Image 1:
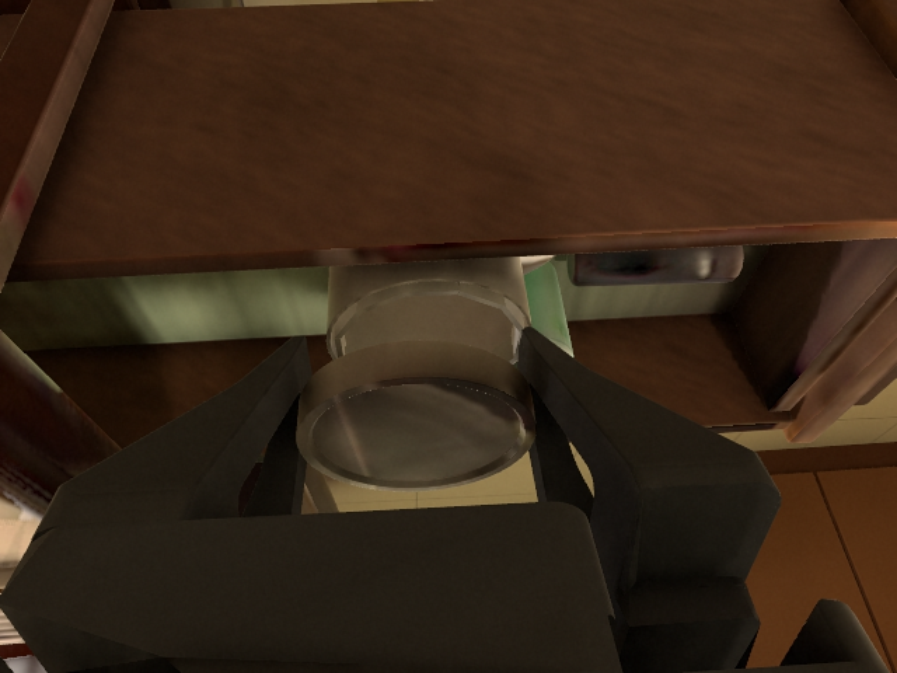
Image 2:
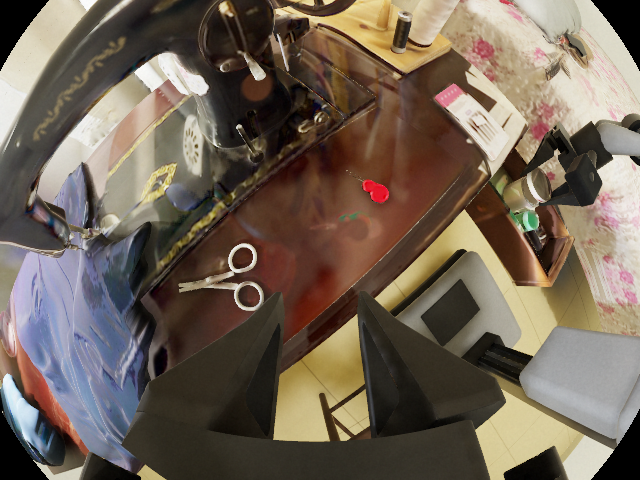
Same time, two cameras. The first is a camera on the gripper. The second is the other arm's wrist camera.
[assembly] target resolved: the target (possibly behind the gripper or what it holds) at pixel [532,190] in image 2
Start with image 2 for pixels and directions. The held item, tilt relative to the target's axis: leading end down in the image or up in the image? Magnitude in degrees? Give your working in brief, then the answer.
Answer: Leading end at (537, 185)
10 mm back along its center line: (542, 183)
If it were straight, that would be at (542, 183)
The difference has a component of 0.2 px up in the image
At about 0.69 px/mm, that's 0.2 / 0.69 = 0.3 mm
Its back end leans asin(0.3 / 10) = 2° that way, so its leading end points down in the image
Answer: 2° down
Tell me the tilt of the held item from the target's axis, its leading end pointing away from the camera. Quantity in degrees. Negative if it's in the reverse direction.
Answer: -3
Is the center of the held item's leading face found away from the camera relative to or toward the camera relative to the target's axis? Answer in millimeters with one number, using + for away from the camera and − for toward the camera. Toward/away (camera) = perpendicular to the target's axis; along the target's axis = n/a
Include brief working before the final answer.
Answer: Image 2: leading end at (537, 185), target at (532, 190)
Image 1: leading end at (416, 407), target at (430, 348)
Let g be the gap along the axis, d the offset away from image 2's camera, and s the offset downward in image 2
s ≈ -4.0 mm
In image 2 it looks 11.9 mm out along the axis: 0.79 g + 0.61 d = 11.9
In image 1 it looks 13.3 mm out along the axis: 0.84 g - 0.5 d + 0.2 s = 13.3
Solving: g = 16.0 mm, d = -1.3 mm
Answer: -1.3
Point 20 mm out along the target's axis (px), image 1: (435, 422)
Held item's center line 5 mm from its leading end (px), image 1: (417, 427)
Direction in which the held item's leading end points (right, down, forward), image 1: [-0.06, -0.80, 0.60]
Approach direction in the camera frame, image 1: [-0.07, -0.83, 0.56]
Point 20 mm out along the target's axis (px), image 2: (541, 187)
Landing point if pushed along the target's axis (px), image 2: (531, 188)
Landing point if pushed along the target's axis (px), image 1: (413, 349)
